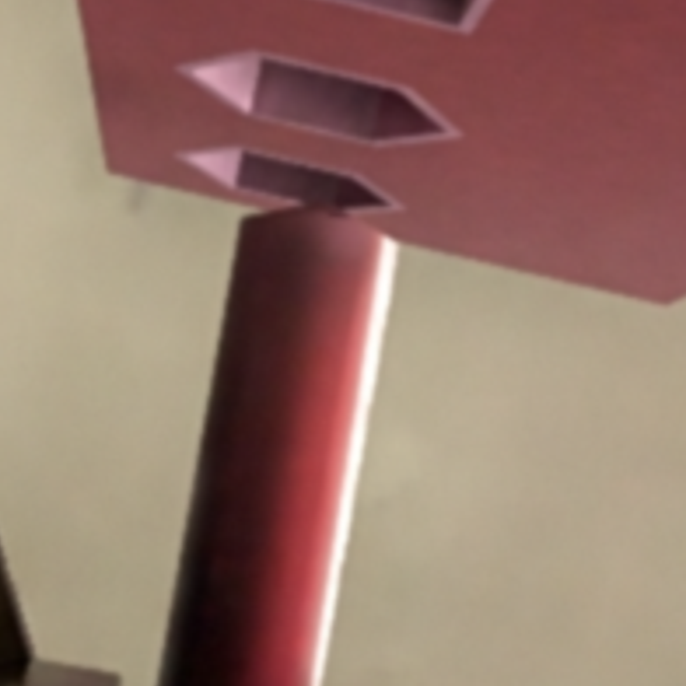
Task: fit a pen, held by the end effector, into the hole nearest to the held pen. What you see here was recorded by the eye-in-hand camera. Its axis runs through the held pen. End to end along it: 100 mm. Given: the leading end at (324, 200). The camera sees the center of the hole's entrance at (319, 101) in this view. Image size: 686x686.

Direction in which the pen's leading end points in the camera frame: [0.18, -0.98, 0.02]
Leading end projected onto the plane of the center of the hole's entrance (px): (340, 128)
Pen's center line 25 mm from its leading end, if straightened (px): (236, 573)
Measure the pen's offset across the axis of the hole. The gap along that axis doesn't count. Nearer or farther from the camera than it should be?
farther
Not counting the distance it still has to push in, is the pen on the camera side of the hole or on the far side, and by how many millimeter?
On the far side, 5.9 mm.
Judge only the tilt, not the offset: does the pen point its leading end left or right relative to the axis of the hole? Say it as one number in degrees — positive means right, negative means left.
-3
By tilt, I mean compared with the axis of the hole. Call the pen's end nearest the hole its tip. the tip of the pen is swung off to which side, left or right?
left
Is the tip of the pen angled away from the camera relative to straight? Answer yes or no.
yes
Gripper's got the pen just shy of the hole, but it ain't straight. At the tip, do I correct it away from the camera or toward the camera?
Toward
